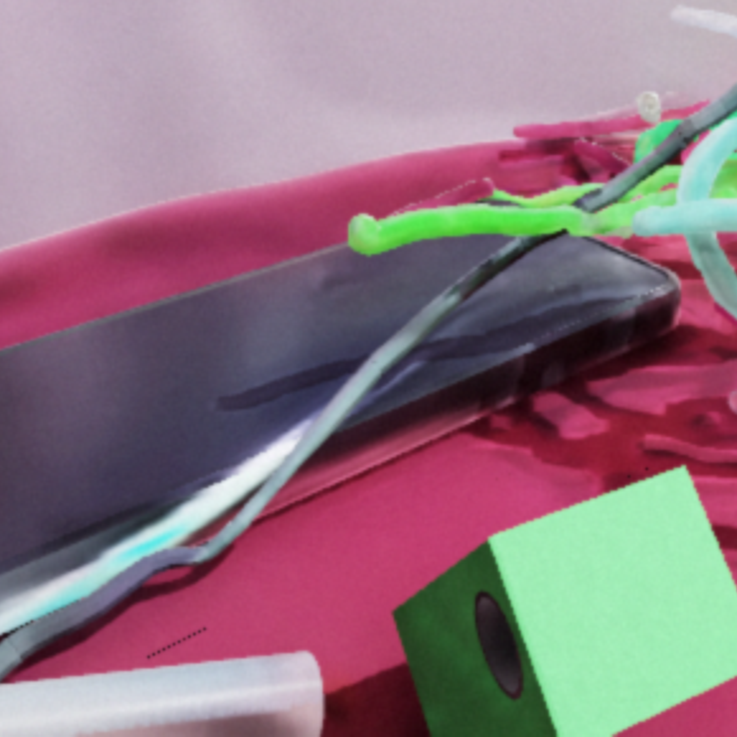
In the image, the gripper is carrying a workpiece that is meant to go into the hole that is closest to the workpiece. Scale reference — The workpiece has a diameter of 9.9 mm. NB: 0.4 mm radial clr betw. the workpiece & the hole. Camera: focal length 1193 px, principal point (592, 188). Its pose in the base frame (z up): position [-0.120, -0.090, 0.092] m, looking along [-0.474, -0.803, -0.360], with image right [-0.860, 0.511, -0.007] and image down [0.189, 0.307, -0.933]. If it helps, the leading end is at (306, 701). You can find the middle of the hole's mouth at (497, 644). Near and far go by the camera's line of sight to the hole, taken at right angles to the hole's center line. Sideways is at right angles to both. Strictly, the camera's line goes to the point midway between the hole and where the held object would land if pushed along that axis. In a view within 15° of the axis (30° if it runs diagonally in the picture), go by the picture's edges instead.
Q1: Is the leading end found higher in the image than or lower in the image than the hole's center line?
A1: higher
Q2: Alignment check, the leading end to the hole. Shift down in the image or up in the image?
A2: down
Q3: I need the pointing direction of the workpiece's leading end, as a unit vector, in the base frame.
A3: [-0.96, 0.03, -0.29]
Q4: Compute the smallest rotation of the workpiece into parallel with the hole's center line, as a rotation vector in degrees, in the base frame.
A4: [0, 17, 2]
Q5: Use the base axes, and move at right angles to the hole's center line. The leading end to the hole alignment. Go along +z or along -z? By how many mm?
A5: +z, 0.1 mm
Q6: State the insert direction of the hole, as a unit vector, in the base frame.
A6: [-1.00, 0.00, 0.00]
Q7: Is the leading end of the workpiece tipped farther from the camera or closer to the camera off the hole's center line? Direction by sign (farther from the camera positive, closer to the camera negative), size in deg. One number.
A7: 10.7
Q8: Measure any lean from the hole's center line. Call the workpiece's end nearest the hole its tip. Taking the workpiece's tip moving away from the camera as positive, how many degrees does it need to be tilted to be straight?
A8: -10.7°
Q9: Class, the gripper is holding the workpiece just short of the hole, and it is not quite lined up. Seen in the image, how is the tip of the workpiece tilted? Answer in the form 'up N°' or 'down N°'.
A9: down 13.4°
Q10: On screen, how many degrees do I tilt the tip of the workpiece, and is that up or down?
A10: 13.4°, up
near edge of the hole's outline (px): (512, 639)
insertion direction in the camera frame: [0.86, -0.19, 0.47]
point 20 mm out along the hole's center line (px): (327, 714)
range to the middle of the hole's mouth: 14.5 cm
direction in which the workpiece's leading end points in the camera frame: [0.84, 0.10, 0.53]
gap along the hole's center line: 21.3 mm
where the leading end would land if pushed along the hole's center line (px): (485, 628)
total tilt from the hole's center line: 17.1°
